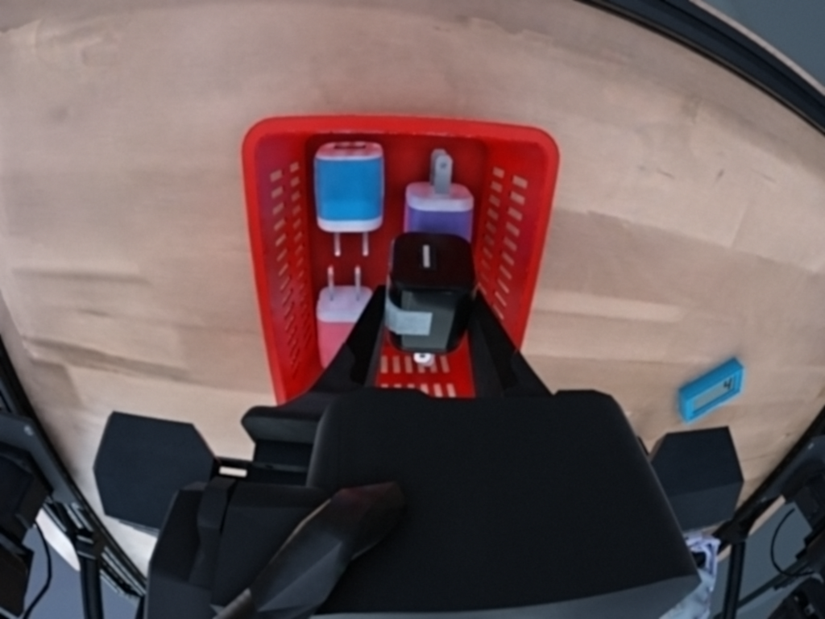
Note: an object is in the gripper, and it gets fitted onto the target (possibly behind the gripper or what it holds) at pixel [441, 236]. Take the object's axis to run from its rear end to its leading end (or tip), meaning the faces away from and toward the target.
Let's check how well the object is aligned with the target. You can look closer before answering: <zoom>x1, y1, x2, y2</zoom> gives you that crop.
<zoom>330, 160, 520, 350</zoom>
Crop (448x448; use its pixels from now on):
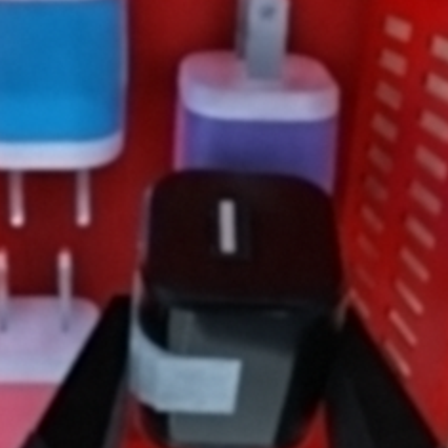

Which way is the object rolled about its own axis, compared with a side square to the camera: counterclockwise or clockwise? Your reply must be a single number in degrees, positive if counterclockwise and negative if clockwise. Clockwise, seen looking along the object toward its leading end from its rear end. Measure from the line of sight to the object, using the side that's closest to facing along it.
-6

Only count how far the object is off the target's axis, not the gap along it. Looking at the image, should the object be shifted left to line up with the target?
No

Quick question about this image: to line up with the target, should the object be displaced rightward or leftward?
It should be displaced rightward.

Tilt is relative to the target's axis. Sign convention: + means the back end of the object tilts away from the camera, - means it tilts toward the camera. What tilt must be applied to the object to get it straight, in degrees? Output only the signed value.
-14

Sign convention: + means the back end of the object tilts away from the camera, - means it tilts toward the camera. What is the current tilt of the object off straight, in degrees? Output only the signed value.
+14

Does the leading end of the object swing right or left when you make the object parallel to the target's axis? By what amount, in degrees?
Left, 8 degrees

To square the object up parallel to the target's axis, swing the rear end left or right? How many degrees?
Right, 8 degrees

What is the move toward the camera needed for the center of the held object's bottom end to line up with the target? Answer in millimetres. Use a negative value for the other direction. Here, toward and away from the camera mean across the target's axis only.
7.9

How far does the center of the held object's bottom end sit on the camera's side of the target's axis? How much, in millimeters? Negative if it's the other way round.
-7.9

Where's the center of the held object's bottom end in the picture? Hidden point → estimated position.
(230, 248)

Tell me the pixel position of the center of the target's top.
(262, 180)

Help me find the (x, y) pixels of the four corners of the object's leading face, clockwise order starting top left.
(166, 160), (314, 169), (285, 325), (157, 319)

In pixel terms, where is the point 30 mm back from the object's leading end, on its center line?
(235, 381)

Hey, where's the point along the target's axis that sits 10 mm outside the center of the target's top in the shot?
(270, 203)

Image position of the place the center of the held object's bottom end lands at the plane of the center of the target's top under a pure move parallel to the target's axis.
(227, 232)
